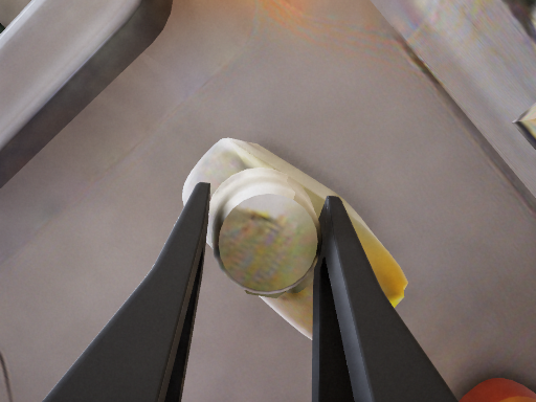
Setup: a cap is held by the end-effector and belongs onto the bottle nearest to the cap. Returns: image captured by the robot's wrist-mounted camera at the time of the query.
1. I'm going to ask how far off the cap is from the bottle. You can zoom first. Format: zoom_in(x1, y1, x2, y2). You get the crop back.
zoom_in(160, 60, 410, 310)
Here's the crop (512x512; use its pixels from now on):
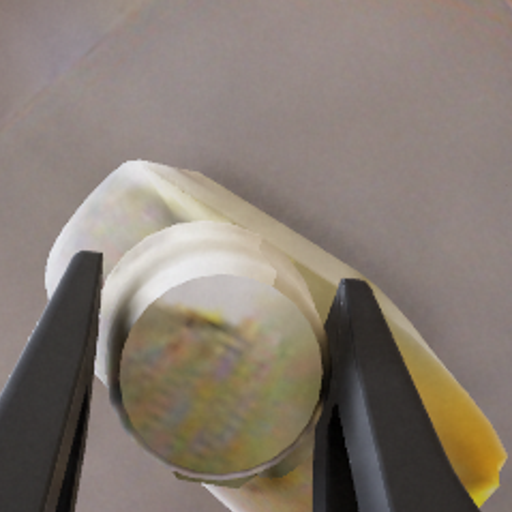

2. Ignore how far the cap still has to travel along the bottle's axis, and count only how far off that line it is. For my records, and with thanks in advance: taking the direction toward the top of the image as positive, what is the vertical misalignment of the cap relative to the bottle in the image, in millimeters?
+15 mm

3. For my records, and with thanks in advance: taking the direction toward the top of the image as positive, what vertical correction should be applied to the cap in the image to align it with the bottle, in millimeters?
-15 mm

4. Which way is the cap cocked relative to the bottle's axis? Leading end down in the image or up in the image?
up

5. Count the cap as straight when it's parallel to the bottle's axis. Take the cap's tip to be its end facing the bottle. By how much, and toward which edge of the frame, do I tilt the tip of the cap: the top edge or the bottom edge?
4° toward the bottom edge

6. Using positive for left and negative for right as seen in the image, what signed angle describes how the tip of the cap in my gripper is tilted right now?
10°
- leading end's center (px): (204,330)
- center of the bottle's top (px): (218,412)
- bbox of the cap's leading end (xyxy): [93, 220, 313, 437]
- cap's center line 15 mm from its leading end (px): (213,353)
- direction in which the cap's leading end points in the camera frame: [-0.09, -0.15, 0.98]
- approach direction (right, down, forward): [0.08, -0.08, 0.99]
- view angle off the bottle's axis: 12 degrees

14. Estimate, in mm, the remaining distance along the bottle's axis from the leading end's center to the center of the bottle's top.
Hard to tell when looking along the axis: about 12 to 30 mm. A side view would settle it.
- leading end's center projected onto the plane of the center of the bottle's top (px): (216,315)
